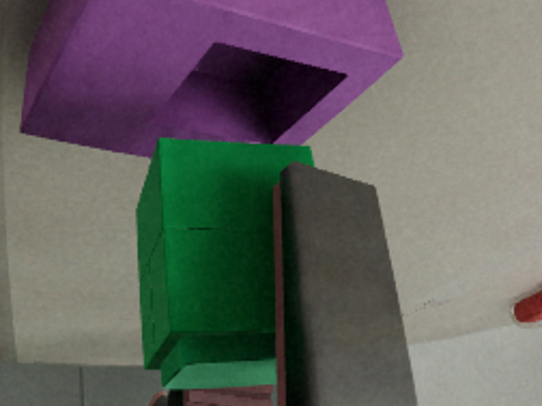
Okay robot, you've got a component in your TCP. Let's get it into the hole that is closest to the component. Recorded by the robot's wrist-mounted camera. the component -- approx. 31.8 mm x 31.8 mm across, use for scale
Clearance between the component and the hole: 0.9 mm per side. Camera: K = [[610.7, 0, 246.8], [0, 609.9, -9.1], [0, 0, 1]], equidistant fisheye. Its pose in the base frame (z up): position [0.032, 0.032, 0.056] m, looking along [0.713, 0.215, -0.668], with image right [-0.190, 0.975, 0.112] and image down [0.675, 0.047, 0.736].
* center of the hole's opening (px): (246, 100)
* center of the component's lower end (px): (218, 180)
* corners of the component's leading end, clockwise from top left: (158, 136), (311, 145), (265, 213), (135, 209)
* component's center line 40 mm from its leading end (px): (240, 359)
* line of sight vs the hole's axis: 58°
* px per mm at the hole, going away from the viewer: 2.3
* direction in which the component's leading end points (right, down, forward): [-0.13, -0.68, 0.72]
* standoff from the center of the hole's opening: 16.8 mm
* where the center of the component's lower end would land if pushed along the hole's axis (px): (211, 115)
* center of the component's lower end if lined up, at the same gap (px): (255, 166)
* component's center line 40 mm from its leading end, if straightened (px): (237, 362)
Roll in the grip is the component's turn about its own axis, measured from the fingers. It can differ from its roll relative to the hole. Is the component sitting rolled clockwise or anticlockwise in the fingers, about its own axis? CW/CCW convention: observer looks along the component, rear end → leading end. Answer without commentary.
anticlockwise
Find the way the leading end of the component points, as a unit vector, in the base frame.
[0.07, 0.00, -1.00]
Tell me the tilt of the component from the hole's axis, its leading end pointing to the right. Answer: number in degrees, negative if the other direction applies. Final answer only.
-1
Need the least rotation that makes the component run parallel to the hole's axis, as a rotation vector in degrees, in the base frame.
[0, 4, 0]
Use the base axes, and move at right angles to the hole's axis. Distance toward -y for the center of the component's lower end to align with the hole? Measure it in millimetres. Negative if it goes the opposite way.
-7.0
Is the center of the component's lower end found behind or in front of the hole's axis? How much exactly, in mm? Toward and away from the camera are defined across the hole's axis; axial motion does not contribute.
behind, 5.1 mm
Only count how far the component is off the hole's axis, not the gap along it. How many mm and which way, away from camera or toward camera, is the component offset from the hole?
5.1 mm away from the camera.
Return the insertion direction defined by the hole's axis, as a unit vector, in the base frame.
[0.00, 0.00, -1.00]
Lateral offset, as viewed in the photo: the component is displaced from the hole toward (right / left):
Left
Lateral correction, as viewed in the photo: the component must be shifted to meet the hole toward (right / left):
Right
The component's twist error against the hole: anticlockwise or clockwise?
The twist error is anticlockwise.
